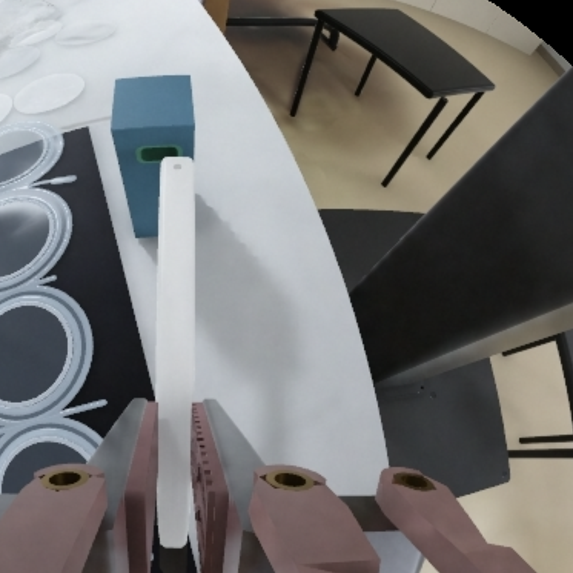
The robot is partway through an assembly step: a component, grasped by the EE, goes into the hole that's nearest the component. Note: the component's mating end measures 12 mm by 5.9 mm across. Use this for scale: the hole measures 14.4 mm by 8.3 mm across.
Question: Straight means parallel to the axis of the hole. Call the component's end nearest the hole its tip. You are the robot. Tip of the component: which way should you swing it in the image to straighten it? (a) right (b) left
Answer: b
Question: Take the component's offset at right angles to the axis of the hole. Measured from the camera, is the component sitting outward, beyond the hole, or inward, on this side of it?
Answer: Inward
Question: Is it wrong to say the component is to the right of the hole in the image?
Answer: No
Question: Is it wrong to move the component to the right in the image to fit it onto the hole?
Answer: Yes
